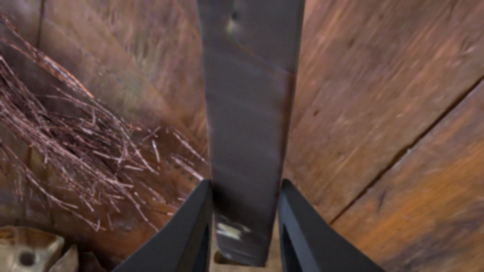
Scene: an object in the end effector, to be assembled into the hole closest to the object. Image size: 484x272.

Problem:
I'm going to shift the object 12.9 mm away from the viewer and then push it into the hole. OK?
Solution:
No. Swing the object's rear end 6 deg away from the viewer, pivoting on its leading end. Roll it 13 deg anticlockwise, as seen from its rear end. Then make that move, and slide it straight in.

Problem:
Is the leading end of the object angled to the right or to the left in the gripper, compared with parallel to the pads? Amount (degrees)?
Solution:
Left, 1 deg

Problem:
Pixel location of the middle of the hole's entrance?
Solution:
(241, 258)

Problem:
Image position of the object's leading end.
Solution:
(240, 260)

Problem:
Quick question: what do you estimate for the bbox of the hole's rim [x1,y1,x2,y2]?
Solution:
[213, 249, 269, 267]

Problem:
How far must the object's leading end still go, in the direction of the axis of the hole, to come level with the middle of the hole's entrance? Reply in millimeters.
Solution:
18.7 mm

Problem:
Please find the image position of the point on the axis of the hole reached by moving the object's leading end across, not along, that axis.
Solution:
(242, 235)
